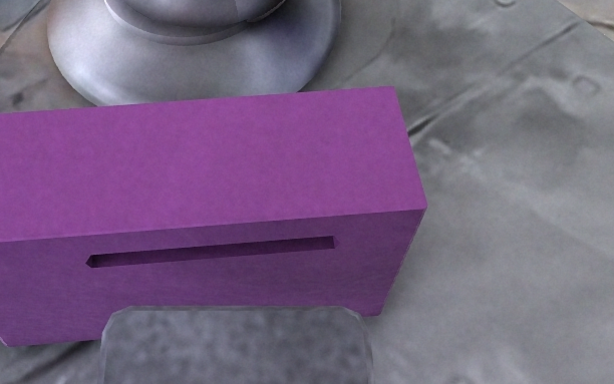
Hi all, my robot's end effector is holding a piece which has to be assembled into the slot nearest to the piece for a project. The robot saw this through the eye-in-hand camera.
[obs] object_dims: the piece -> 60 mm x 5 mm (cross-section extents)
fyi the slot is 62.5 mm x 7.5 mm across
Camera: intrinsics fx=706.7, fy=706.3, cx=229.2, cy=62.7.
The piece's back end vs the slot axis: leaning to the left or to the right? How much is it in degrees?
left, 4.9°
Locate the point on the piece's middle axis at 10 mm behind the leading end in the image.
(235, 351)
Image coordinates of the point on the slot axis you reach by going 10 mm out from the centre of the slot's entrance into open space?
(216, 291)
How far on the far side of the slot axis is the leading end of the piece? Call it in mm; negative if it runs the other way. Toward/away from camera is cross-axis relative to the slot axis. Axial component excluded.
-1.9
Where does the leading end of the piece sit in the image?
(235, 305)
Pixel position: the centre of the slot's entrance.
(213, 251)
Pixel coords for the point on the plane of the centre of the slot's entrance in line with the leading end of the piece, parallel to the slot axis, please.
(230, 247)
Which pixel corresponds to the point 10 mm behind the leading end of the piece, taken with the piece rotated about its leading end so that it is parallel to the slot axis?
(239, 350)
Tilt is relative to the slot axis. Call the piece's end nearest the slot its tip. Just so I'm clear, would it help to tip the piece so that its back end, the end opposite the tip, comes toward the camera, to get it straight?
Yes
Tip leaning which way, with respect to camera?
Toward the camera.
